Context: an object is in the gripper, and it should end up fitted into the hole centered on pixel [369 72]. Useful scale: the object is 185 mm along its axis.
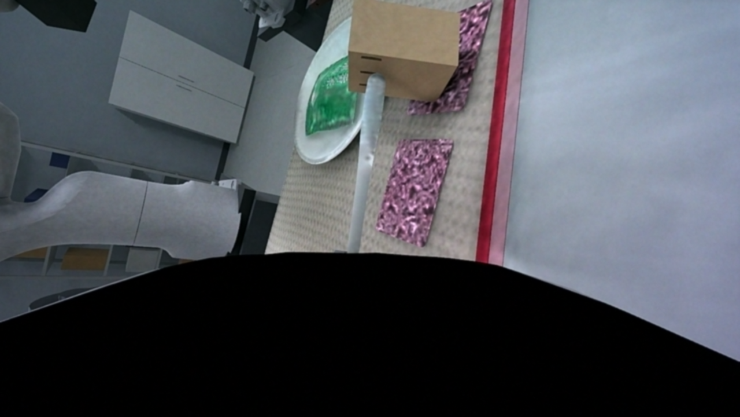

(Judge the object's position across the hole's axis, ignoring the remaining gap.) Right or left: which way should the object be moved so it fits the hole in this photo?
left
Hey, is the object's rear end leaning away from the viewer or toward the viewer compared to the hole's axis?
toward
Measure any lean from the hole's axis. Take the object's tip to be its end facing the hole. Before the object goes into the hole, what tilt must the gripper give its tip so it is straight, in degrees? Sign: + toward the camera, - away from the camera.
+10°
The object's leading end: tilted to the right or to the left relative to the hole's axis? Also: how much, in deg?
right, 2°
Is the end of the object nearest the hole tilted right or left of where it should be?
right
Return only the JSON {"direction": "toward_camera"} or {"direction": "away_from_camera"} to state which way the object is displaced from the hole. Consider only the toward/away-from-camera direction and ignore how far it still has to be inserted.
{"direction": "toward_camera"}
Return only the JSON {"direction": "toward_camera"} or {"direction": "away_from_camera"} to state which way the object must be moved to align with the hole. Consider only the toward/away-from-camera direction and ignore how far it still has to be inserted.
{"direction": "away_from_camera"}
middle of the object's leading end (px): (377, 73)
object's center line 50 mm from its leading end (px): (369, 134)
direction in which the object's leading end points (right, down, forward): [0.12, -0.94, 0.33]
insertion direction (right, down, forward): [0.09, -0.98, 0.16]
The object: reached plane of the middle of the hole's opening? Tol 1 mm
no
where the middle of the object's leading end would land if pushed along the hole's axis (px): (378, 66)
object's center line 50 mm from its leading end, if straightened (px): (371, 141)
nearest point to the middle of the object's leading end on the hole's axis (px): (368, 79)
